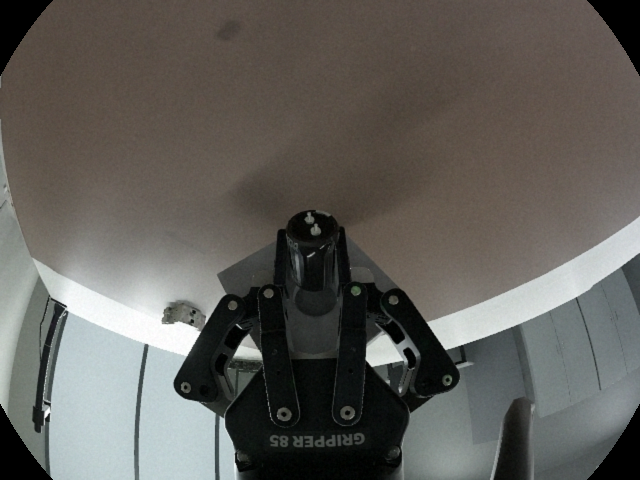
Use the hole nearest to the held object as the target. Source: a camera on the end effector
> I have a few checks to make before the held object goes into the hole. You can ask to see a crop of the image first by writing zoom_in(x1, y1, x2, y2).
zoom_in(240, 170, 400, 330)
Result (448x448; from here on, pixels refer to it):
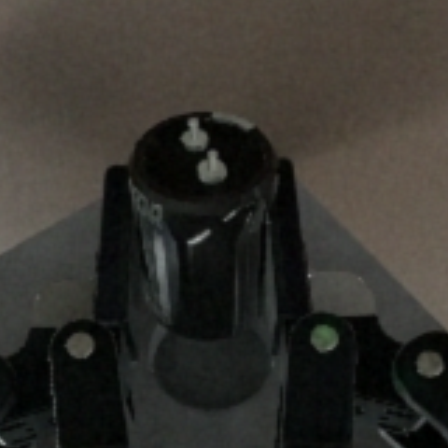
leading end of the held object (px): (207, 291)
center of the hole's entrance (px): (210, 351)
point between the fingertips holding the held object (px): (199, 183)
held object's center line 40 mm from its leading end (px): (204, 169)
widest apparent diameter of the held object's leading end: 124 px
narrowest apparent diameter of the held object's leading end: 97 px
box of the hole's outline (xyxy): [148, 297, 273, 410]
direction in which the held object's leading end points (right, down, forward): [0.00, 0.72, 0.70]
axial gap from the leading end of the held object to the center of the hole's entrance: 11.2 mm
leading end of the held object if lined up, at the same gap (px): (210, 332)
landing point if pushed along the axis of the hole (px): (208, 312)

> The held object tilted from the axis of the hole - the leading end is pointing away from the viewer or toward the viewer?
toward

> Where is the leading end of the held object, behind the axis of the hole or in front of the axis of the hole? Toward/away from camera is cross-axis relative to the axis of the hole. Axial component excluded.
behind

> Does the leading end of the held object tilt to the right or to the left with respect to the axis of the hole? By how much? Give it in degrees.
left, 1 deg
